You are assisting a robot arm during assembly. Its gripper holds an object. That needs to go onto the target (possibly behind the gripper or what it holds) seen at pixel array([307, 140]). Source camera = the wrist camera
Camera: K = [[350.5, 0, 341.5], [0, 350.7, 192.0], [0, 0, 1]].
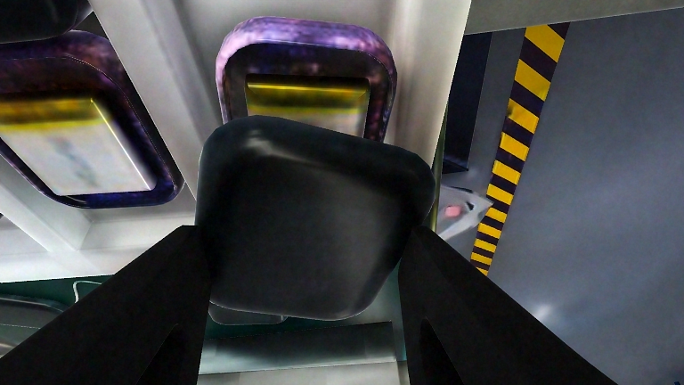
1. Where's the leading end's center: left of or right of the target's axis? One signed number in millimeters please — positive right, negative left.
0.0
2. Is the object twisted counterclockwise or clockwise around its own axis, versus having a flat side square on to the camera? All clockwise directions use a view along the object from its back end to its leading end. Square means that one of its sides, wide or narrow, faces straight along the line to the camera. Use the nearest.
clockwise
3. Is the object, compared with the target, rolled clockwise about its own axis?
yes
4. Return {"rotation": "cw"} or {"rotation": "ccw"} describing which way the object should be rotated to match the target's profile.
{"rotation": "ccw"}
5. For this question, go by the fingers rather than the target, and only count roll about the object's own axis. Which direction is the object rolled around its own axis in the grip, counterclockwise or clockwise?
clockwise
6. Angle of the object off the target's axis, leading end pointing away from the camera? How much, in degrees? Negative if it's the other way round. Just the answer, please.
9
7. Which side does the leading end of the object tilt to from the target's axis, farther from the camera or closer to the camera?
farther
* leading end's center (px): [304, 238]
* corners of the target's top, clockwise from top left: [241, 82], [372, 88], [357, 184], [256, 182]
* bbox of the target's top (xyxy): [241, 82, 372, 184]
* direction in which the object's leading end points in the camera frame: [-0.06, -0.63, 0.77]
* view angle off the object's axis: 47°
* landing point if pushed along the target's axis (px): [307, 140]
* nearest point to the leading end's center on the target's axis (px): [304, 238]
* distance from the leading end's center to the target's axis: 0.0 mm
